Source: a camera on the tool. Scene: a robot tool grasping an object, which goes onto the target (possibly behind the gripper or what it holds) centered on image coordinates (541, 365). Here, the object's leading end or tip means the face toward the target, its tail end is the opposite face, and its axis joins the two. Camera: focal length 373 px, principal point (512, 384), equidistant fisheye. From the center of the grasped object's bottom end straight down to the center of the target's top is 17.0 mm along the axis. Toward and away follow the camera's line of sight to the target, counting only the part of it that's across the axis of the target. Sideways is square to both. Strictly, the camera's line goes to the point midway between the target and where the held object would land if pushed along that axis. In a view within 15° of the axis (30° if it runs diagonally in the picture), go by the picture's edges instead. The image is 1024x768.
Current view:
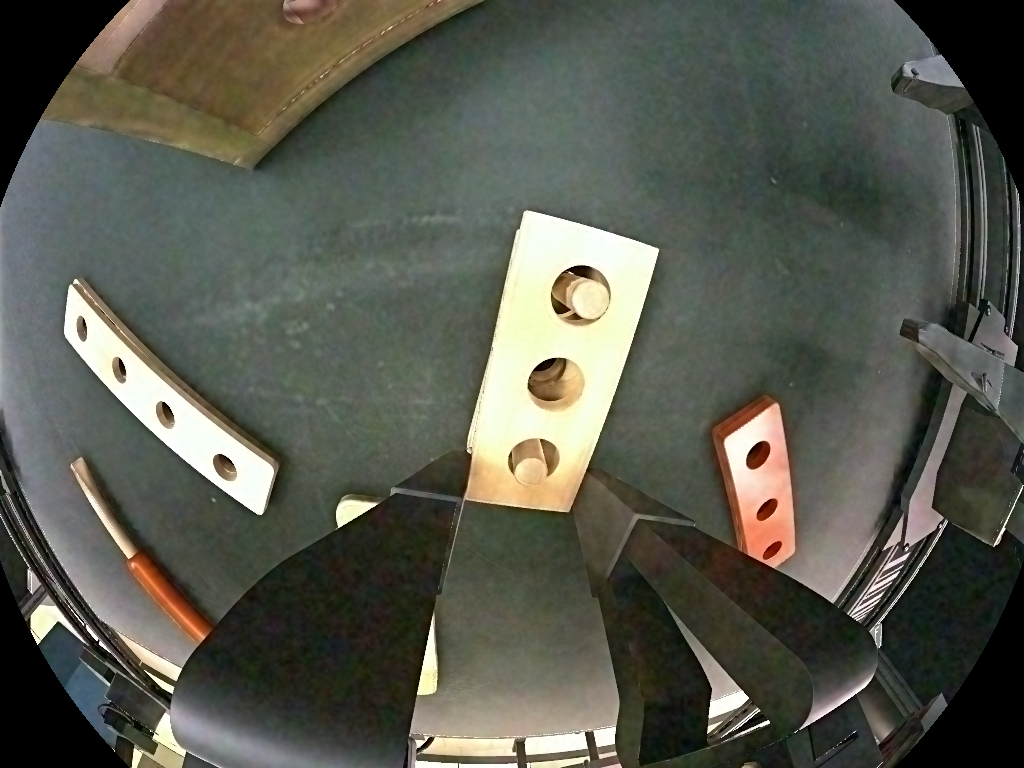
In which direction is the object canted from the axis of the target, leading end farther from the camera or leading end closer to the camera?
Closer
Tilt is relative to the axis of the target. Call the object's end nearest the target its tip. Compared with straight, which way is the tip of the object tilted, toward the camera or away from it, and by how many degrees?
Toward the camera, 3.9°
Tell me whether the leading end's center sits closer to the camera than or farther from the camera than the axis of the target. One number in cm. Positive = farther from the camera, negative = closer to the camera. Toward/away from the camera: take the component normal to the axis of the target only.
-0.2
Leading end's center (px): (550, 378)
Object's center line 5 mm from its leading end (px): (553, 387)
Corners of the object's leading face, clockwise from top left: (523, 211), (649, 247), (565, 500), (464, 487)
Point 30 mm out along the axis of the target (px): (562, 408)
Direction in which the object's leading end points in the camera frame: [-0.07, -0.39, 0.92]
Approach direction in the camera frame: [-0.06, -0.33, 0.94]
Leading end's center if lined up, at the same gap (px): (552, 386)
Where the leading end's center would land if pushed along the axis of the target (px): (540, 359)
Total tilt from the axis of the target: 4.2 degrees
